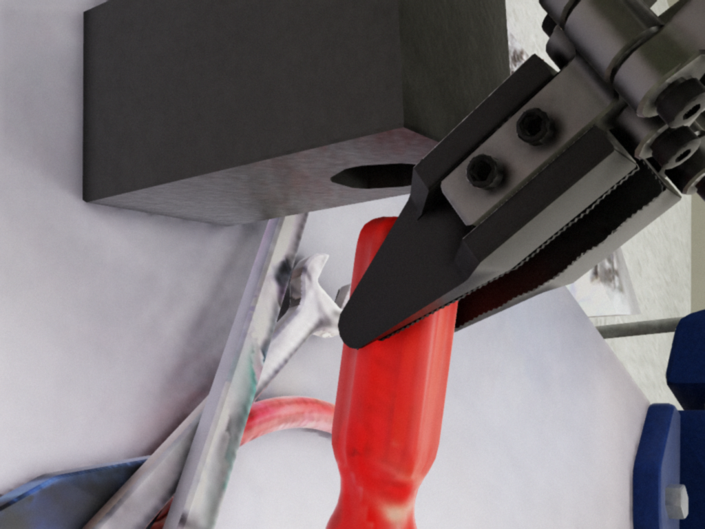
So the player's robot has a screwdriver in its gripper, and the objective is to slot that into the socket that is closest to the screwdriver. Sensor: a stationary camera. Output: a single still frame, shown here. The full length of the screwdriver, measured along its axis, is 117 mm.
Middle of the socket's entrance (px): [383, 176]
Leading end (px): [414, 219]
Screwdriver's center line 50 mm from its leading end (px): [377, 474]
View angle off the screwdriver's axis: 86 deg

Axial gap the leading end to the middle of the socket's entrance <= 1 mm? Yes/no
No
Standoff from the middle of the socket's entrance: 11.9 mm
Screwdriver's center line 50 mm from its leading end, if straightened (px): [427, 483]
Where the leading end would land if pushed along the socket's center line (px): [411, 160]

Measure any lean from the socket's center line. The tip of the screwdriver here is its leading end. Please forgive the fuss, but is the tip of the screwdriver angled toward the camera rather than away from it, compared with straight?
Yes

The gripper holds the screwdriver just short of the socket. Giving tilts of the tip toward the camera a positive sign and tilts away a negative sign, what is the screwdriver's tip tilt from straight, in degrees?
+6°

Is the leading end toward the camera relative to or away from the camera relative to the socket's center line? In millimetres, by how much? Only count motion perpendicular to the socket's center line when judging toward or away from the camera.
Toward, 12.6 mm

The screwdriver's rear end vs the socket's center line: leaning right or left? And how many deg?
Left, 11 deg
